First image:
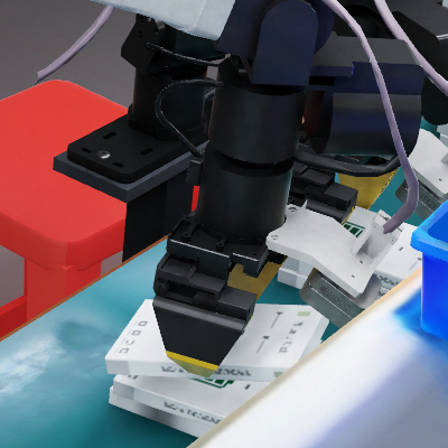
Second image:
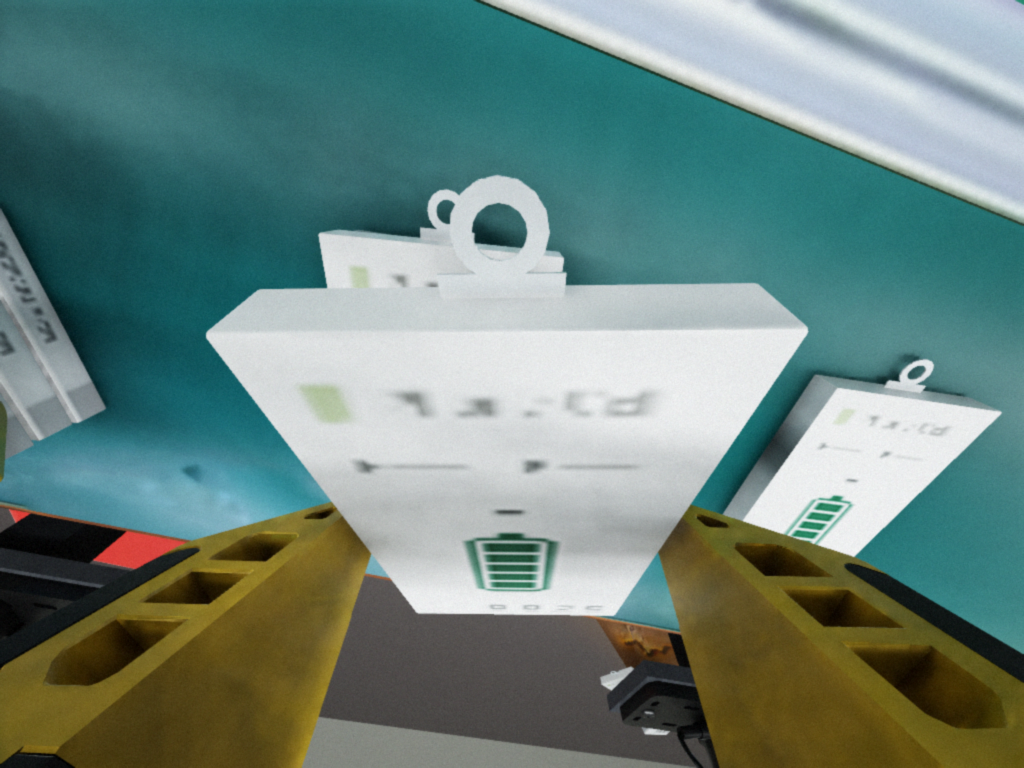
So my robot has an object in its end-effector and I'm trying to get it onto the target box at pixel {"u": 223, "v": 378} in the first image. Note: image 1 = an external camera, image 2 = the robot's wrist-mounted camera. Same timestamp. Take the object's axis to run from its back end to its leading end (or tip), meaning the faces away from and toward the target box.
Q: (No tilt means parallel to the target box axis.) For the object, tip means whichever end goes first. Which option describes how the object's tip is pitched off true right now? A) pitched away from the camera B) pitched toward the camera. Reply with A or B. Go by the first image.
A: B

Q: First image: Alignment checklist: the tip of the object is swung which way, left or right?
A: right

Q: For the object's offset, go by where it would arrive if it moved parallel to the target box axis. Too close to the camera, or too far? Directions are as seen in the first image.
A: Too close.

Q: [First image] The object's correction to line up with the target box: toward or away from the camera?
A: Away

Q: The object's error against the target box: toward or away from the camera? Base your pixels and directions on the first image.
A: Toward

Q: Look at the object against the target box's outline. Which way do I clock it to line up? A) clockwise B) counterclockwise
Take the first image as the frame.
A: A

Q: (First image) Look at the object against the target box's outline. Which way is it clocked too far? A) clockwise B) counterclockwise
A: B

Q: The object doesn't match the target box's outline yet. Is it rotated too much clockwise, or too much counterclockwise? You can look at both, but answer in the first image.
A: It's rotated too much counterclockwise.

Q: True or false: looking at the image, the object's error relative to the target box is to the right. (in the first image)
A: False

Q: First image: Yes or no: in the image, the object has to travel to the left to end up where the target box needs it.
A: No

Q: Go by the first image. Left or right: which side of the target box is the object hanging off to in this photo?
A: left
